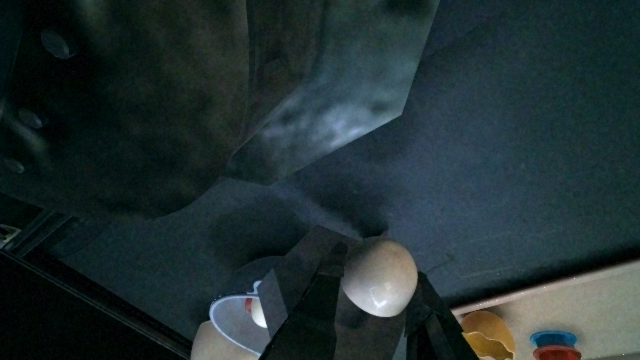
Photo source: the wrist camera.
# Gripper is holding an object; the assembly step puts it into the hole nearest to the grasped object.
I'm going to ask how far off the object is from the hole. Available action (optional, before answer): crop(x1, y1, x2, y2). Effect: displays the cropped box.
crop(260, 180, 440, 360)
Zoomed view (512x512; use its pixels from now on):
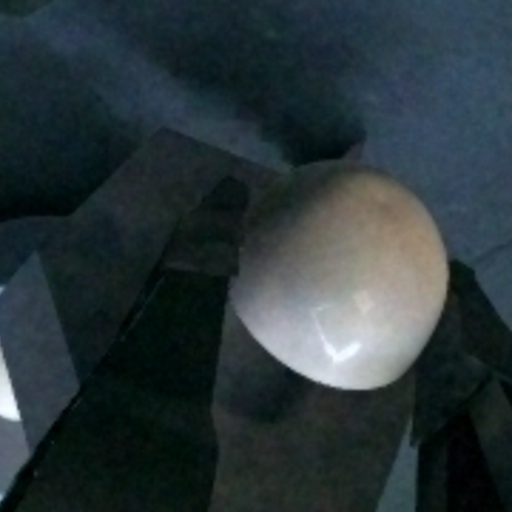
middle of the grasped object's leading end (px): (321, 290)
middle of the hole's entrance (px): (246, 317)
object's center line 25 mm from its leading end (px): (378, 208)
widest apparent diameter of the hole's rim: 210 px
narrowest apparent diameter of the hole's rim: 153 px
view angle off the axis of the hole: 40°
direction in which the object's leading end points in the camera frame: [-0.28, 0.76, 0.59]
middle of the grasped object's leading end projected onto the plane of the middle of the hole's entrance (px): (266, 329)
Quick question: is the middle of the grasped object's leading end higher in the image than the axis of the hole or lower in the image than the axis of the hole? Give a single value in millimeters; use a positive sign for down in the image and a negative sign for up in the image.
4.1
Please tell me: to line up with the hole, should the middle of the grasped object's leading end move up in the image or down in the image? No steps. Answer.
up
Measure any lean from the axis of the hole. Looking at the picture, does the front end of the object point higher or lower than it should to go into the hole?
lower
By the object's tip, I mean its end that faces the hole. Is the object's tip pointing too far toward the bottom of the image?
Yes
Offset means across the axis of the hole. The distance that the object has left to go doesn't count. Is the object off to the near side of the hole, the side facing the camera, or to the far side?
far
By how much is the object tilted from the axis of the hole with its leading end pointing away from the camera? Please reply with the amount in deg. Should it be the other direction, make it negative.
4
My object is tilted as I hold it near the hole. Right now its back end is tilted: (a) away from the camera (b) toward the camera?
b
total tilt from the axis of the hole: 13°
